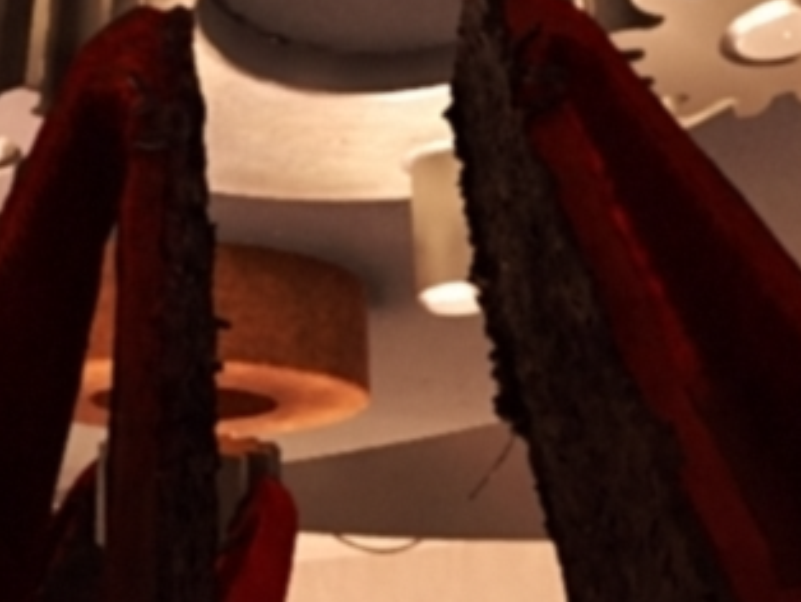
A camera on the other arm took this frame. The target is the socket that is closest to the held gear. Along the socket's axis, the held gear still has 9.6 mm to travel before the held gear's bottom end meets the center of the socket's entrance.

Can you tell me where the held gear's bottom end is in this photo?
(190, 444)
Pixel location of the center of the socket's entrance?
(183, 404)
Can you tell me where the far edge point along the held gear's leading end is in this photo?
(189, 432)
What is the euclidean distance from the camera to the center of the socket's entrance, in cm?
31.5 cm
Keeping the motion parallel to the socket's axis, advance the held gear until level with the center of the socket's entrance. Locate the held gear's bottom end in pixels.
(191, 405)
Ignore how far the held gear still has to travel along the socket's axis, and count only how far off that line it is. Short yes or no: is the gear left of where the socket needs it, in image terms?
No
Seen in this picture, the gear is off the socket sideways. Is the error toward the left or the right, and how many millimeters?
Toward the right, 1.8 mm
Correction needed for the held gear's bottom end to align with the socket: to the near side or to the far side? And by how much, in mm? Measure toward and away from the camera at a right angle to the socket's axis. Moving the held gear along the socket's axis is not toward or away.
Can't tell exactly from this view: probably between 12.0 mm to the near side and 1.0 mm to the far side. A closer look or another angle would help.
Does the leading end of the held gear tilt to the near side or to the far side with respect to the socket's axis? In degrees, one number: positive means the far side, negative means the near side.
-18
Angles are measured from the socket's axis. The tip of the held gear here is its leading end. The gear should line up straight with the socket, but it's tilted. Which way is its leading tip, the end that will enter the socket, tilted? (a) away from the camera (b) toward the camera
b
